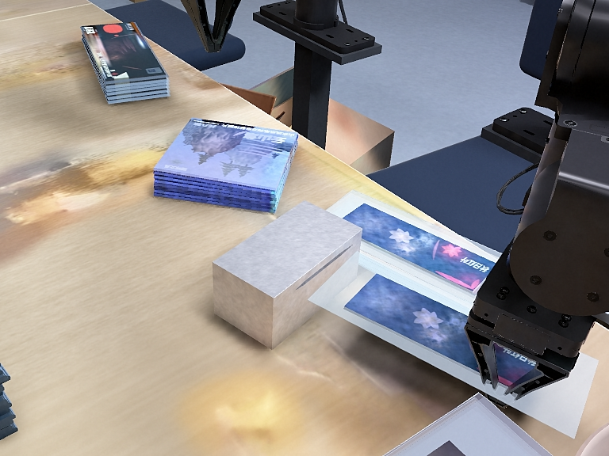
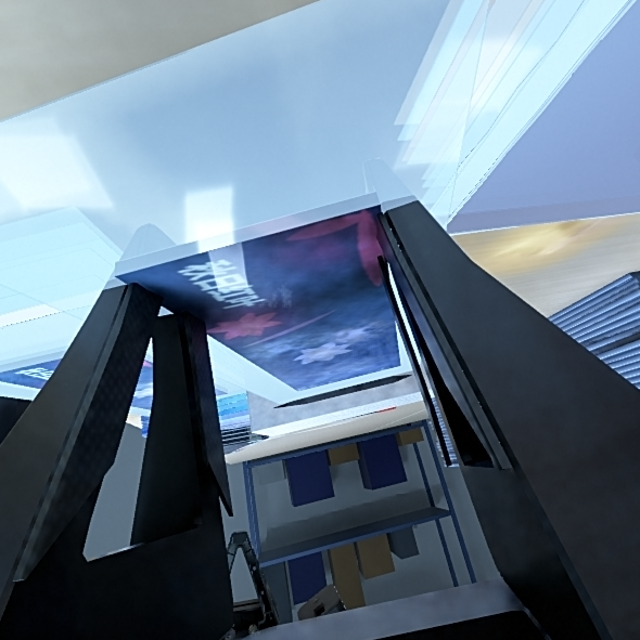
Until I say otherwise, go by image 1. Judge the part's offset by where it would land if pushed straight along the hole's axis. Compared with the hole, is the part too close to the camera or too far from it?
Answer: Too close
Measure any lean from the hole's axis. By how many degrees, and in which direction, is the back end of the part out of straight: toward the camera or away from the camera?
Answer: 5.3°, away from the camera
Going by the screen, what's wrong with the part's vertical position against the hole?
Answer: It's low
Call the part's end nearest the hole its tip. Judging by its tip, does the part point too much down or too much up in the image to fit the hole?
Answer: down
